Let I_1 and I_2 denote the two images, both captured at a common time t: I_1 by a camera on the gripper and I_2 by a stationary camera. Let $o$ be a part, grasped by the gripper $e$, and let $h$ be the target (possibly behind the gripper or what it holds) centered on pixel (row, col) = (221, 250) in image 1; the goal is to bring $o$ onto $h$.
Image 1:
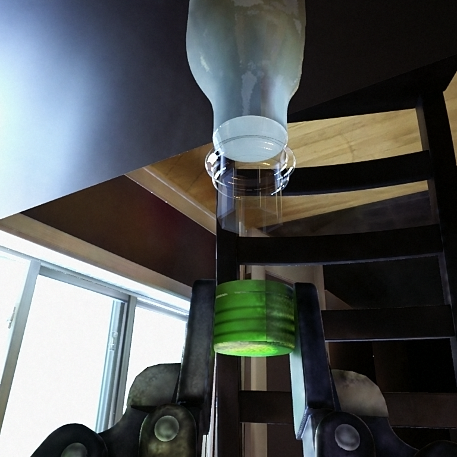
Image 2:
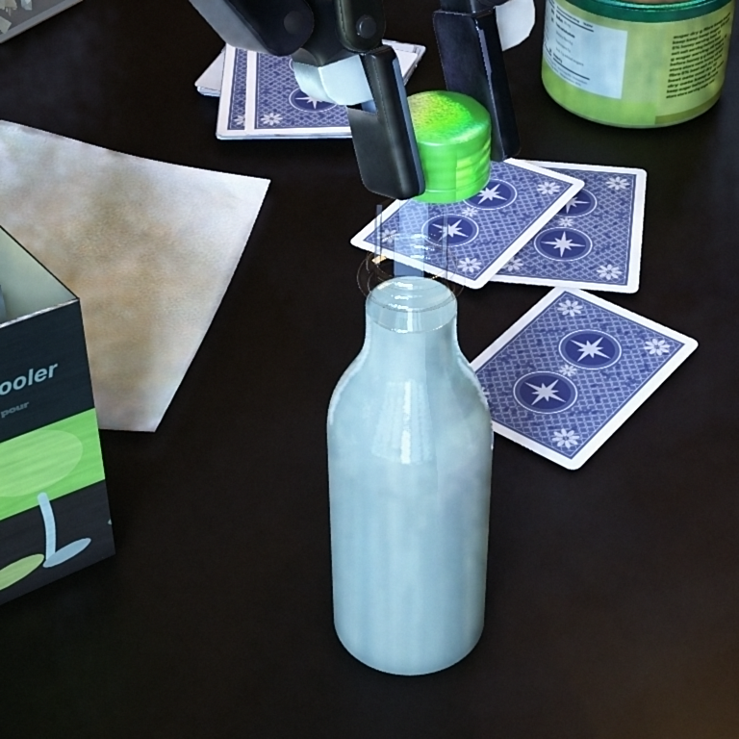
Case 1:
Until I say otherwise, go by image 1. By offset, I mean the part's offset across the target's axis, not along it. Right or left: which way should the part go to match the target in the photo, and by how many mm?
Left, 1 mm
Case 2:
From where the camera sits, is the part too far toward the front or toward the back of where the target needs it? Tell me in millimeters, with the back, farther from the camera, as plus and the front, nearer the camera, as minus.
+11 mm
